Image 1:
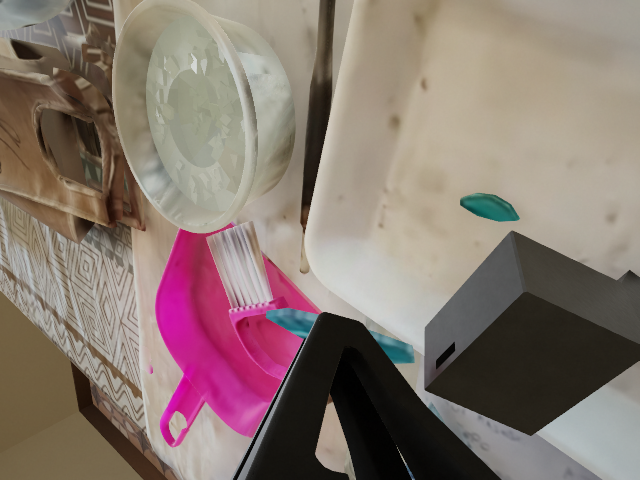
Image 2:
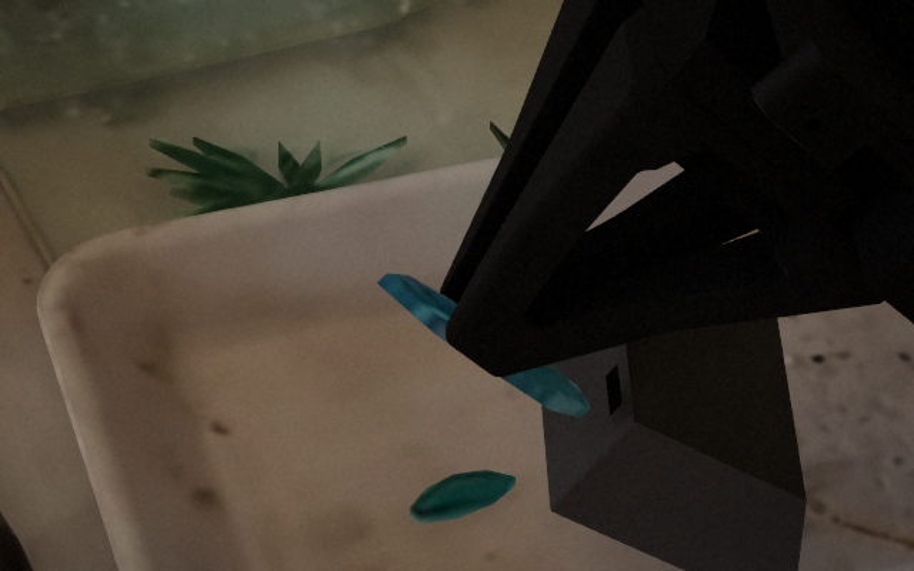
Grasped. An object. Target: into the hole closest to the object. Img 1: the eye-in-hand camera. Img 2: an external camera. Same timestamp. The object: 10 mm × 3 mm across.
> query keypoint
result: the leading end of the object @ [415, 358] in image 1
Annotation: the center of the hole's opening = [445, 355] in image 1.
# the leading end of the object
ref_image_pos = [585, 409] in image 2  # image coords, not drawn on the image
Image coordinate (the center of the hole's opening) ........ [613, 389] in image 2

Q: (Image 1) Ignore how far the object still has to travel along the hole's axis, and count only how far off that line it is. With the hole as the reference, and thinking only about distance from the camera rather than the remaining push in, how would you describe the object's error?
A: Further from the camera than the target
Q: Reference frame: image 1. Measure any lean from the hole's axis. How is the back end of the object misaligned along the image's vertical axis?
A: Tilted down
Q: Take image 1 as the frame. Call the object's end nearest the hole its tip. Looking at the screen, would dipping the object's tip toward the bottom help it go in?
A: Yes
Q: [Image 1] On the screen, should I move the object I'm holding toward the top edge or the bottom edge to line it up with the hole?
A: top
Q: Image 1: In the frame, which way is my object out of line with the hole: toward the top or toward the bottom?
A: bottom
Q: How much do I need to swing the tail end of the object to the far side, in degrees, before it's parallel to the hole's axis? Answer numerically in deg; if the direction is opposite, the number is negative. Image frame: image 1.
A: 7
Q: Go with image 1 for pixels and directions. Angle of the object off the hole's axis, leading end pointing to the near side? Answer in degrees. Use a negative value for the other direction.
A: -7
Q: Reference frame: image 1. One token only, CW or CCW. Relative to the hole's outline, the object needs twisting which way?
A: CW
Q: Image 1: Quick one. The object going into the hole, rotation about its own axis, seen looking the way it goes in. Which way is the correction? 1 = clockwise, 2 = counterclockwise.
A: 1
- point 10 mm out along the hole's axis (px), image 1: [417, 343]
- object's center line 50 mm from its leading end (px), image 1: [270, 313]
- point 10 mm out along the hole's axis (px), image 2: [570, 369]
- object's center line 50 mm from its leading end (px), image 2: [386, 278]
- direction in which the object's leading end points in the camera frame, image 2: [0.73, 0.49, 0.47]
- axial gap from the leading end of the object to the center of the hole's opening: 6.3 mm
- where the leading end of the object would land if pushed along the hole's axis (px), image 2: [612, 422]
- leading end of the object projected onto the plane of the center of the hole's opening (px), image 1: [432, 365]
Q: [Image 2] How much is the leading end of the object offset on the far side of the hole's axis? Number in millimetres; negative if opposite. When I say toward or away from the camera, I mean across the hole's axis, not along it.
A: -5.3
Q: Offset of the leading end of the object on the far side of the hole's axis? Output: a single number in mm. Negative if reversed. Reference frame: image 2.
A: -5.3
